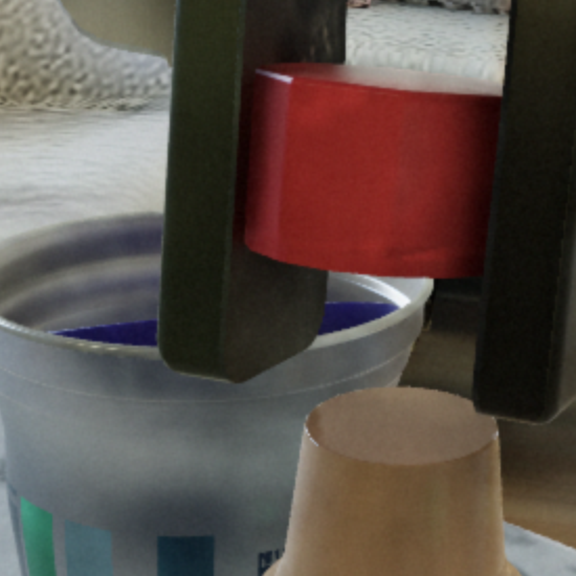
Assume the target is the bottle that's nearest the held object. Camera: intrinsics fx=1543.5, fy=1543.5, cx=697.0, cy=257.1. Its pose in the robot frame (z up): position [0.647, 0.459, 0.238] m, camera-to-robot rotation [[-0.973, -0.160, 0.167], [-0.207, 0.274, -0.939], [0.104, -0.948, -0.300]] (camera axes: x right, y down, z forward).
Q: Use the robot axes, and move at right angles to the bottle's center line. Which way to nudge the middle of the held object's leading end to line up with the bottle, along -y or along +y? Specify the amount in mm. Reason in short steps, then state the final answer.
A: Move right ≈ 2.4 mm, along [-0.93, -0.37, 0.00]
Move farther from the camera ≈ 1.8 mm, along [0.37, -0.93, 0.00]
y: 2.4 × -0.37 + 1.8 × -0.93 = -2.6 mm
Answer: -y, 2.6 mm
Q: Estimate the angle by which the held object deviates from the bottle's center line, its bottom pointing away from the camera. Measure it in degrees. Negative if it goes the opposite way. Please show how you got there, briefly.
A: Bottom at (383, 250)
10 mm back along its center line: (393, 136)
If it were straight, that would be at (388, 139)
The difference has a component of 3.8 px farther from the camera
At about 2.82 px/mm, that's 3.8 / 2.82 = 1.3 mm
Its tail end leans asin(1.3 / 10) = 7° that way, so its bottom points closer to the camera
Answer: -7
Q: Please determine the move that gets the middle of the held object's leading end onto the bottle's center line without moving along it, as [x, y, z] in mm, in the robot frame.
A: [-1.6, -2.6, 0.0]
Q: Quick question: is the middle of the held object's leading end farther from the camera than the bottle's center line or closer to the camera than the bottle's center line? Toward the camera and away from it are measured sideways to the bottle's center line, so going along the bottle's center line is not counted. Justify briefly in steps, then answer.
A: Bottom at (383, 250), bottle at (402, 423)
Gap along the axis ≈ 17.3 mm
Pushed straight on, it lands at (375, 431)
Its miss has a component of 8.4 px closer to the camera
Scale that way ≈ 4.55 px/mm
Offset = 8.4 / 4.55 = 1.8 mm
Answer: closer
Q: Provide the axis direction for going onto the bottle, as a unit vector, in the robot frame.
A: [0.00, 0.00, -1.00]
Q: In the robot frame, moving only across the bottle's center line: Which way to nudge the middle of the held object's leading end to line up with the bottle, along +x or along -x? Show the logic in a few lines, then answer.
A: Move right ≈ 2.4 mm, along [-0.93, -0.37, 0.00]
Move farther from the camera ≈ 1.8 mm, along [0.37, -0.93, 0.00]
x: 2.4 × -0.93 + 1.8 × 0.37 = -1.6 mm
Answer: -x
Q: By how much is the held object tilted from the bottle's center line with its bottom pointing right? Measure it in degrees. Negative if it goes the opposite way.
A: -2
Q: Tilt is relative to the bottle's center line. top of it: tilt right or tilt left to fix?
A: left
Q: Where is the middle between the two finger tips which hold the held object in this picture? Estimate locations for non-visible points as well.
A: (386, 372)
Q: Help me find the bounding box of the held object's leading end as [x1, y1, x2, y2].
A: [244, 224, 517, 279]
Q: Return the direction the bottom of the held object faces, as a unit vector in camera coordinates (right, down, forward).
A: [-0.12, 0.98, 0.17]
